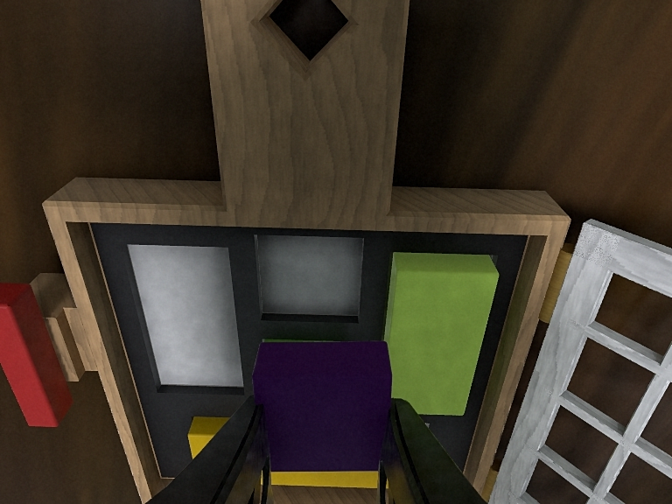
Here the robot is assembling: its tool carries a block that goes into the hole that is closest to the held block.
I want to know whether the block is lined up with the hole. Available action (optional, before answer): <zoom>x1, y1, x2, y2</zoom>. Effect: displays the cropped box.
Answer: <zoom>190, 180, 470, 460</zoom>
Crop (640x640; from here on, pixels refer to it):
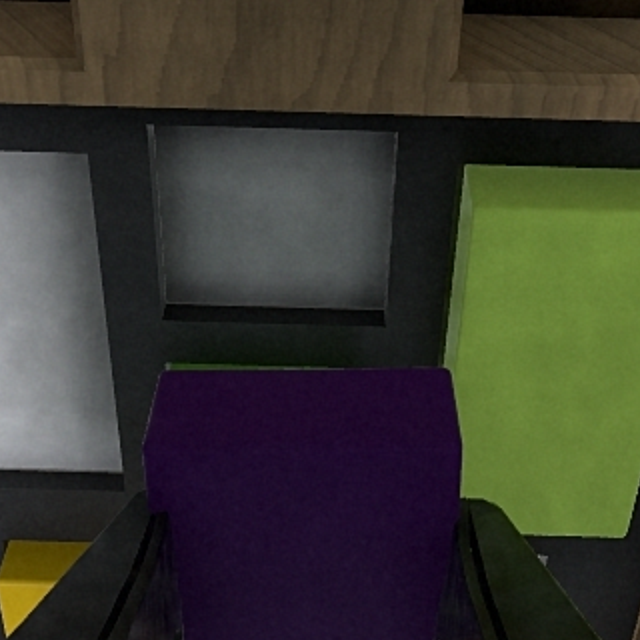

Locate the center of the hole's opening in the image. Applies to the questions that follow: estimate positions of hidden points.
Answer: (273, 231)

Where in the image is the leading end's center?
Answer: (308, 477)

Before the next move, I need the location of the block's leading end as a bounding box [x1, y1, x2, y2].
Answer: [159, 363, 451, 578]

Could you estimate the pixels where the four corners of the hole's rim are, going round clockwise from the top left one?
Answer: (145, 123), (399, 131), (386, 327), (160, 321)

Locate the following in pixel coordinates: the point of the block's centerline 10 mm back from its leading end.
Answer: (306, 555)

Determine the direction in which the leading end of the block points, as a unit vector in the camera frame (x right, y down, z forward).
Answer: [0.00, -0.44, 0.90]

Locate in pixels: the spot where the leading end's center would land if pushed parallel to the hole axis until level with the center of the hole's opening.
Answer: (318, 264)

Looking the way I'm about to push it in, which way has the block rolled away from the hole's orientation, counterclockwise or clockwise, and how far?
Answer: Counterclockwise, 2°.

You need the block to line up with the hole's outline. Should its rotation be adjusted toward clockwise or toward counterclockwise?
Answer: It should be adjusted toward clockwise.

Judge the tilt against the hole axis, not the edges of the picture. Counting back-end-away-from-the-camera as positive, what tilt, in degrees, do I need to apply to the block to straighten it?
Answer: 5 degrees

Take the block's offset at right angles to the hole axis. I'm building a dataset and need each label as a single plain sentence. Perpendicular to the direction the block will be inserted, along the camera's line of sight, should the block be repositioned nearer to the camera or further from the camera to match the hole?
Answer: It should be repositioned nearer to the camera.

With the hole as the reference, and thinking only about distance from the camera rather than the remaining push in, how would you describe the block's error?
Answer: Further from the camera than the target

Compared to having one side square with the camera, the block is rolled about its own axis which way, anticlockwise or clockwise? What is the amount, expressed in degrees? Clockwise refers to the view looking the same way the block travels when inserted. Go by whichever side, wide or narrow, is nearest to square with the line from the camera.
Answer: anticlockwise, 3°
